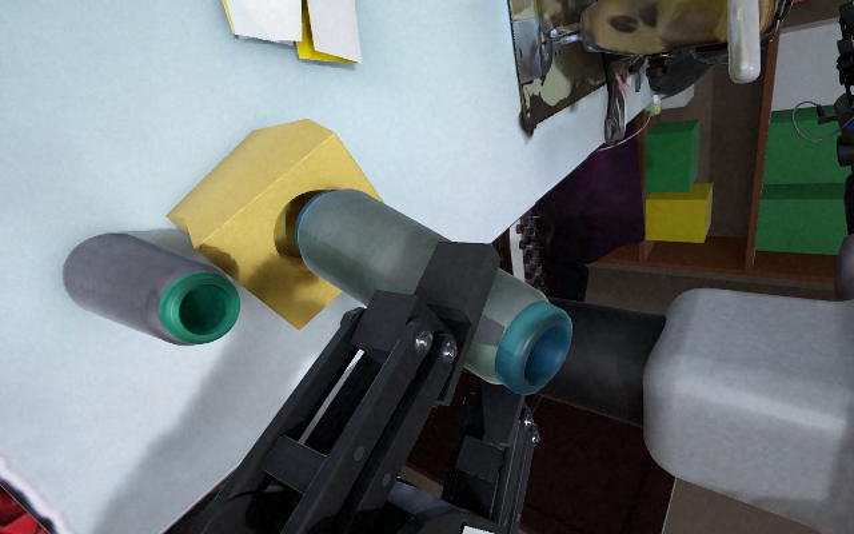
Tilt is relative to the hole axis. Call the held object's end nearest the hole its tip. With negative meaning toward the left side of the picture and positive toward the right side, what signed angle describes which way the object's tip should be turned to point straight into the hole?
+6°
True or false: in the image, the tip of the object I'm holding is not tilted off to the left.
False
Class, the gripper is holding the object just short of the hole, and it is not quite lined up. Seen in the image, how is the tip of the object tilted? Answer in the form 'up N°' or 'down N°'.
down 4°
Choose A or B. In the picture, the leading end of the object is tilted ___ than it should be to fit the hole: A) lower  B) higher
A
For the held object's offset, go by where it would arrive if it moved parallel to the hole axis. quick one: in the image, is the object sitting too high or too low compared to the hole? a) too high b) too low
a
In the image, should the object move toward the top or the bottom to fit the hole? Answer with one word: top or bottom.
bottom
